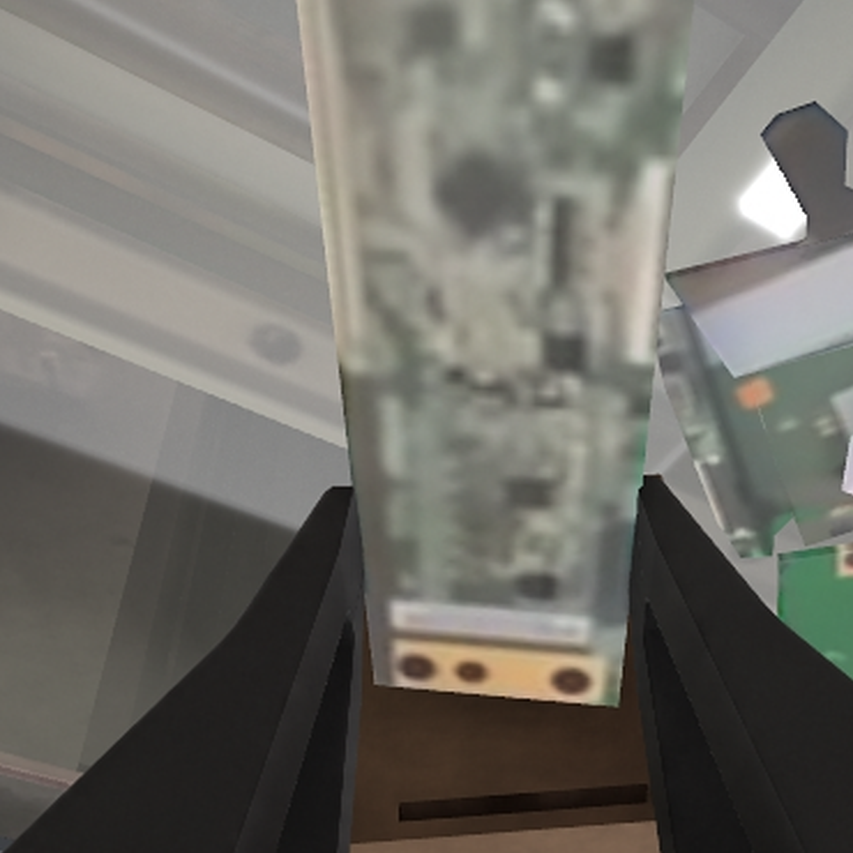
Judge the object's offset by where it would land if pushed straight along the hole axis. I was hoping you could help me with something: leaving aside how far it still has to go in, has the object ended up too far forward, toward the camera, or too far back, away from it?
back
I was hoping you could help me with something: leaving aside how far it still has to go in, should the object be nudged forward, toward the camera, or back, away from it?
forward
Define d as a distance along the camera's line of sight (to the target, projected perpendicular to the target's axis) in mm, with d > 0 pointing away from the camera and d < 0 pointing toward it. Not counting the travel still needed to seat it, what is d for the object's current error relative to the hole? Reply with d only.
10.7
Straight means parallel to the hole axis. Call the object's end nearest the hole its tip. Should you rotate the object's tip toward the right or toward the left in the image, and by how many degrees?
Toward the right, 5°
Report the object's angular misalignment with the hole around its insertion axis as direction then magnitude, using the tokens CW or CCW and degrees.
CW 9
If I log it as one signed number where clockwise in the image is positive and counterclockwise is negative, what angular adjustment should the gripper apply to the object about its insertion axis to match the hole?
-9°
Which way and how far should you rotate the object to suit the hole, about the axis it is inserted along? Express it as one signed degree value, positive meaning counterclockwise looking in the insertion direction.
+9°
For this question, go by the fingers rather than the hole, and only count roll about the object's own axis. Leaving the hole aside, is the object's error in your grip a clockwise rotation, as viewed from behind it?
Yes
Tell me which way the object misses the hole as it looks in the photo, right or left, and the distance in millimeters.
Left, 1.6 millimeters
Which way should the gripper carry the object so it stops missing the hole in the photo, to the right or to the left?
It should carry it to the right.
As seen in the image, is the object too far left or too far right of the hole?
Too far left
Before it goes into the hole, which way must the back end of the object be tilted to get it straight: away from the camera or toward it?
The back end must be tilted 3° toward the camera.
